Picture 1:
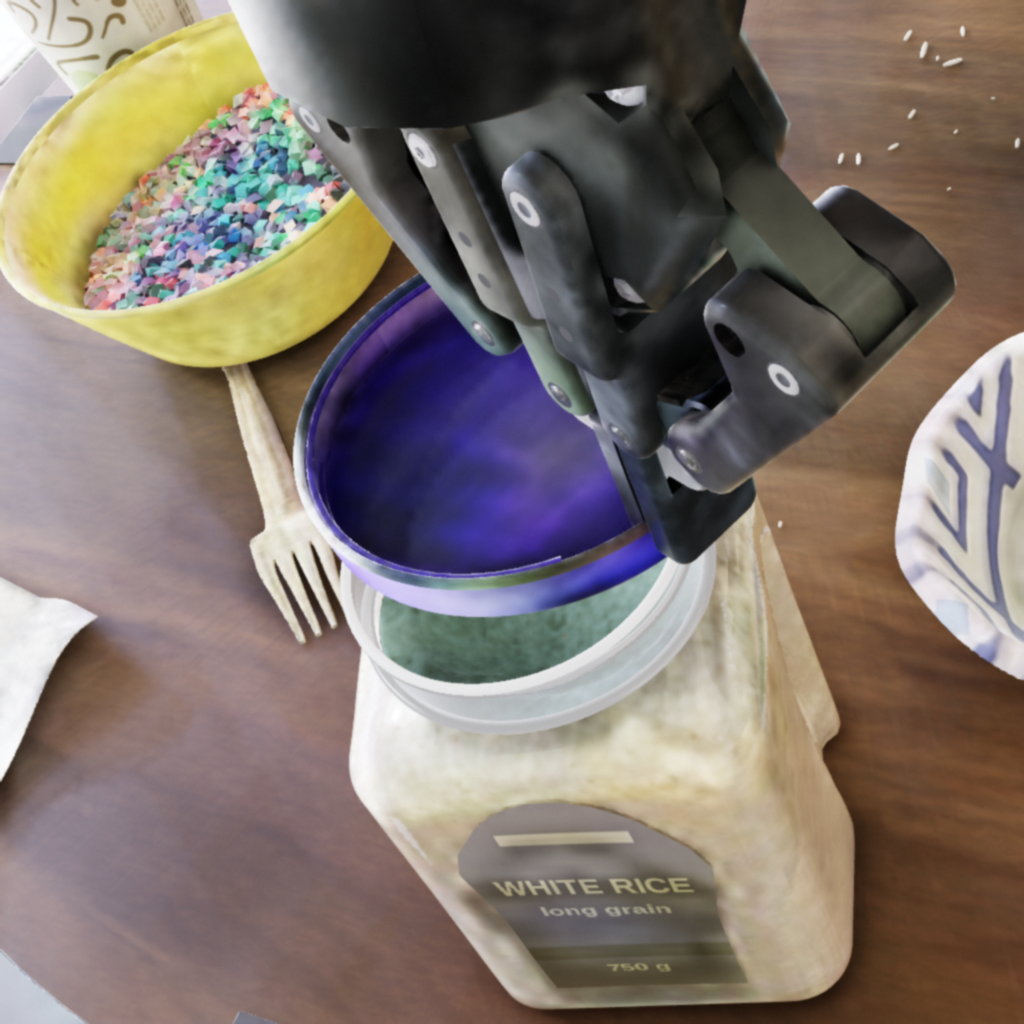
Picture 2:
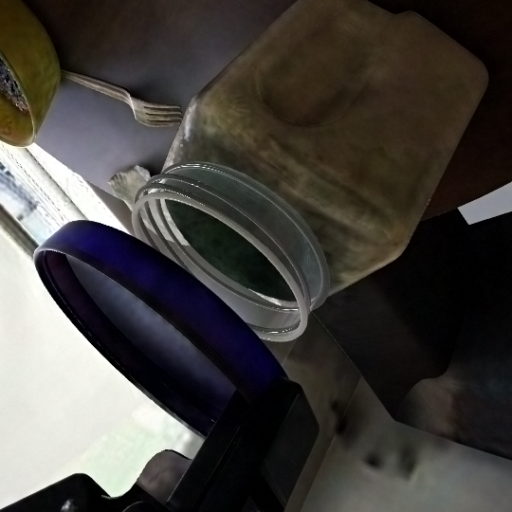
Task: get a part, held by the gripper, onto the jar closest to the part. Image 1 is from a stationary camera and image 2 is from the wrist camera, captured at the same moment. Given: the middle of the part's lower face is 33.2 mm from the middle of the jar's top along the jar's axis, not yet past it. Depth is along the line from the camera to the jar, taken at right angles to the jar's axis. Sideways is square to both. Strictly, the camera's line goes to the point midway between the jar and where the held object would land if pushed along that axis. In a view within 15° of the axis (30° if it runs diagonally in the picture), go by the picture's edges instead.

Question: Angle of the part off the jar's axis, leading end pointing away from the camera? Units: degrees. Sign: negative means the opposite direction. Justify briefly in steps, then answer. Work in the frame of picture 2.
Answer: If it were straight, the part would be seen about 74° from end-on
It's seen about 74° from end-on
Its back end leans 74 - 74 = 0°
Answer: 0
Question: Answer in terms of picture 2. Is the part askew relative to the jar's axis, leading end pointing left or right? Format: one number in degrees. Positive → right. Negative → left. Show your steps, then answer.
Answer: Leading end at (169, 328)
10 mm back along its center line: (150, 352)
If it were straight, that would be at (151, 352)
The difference has a component of 0.5 px left
At about 3.12 px/mm, that's 0.5 / 3.12 = 0.2 mm
Its back end leans asin(0.2 / 10) = 1° that way, so its leading end points right
Answer: 1
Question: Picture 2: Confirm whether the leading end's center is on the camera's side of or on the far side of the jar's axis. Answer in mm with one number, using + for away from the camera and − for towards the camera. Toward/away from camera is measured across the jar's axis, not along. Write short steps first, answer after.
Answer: Picture 2: leading end at (169, 328), jar at (210, 273)
Picture 1: leading end at (540, 428), jar at (508, 535)
Let g be the gap along the axis, d the offset away from picture 2's camera, and s the offset to the right in picture 2
s ≈ 0.3 mm
In picture 2 it looks 22.9 mm out along the axis: 0.92 g + 0.4 d = 22.9
In picture 1 it looks 16.8 mm across the axis (right is positive): -0.9 d - 0.43 s = 16.8
Solving: g = 33.1 mm, d = -18.8 mm
Answer: -18.8
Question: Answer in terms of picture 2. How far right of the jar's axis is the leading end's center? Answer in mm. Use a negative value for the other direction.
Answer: 0.3
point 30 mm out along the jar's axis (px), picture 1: (463, 453)
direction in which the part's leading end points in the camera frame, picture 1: [0.32, 0.62, 0.72]
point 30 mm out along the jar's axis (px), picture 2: (165, 332)
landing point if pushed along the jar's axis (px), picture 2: (223, 257)
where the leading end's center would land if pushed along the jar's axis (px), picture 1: (587, 522)
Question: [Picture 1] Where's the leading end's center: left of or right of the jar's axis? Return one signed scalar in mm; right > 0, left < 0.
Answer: 17.1
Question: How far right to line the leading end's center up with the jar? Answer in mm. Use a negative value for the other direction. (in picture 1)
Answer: -17.1
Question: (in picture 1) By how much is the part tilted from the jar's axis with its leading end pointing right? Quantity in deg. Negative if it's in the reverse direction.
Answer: -1
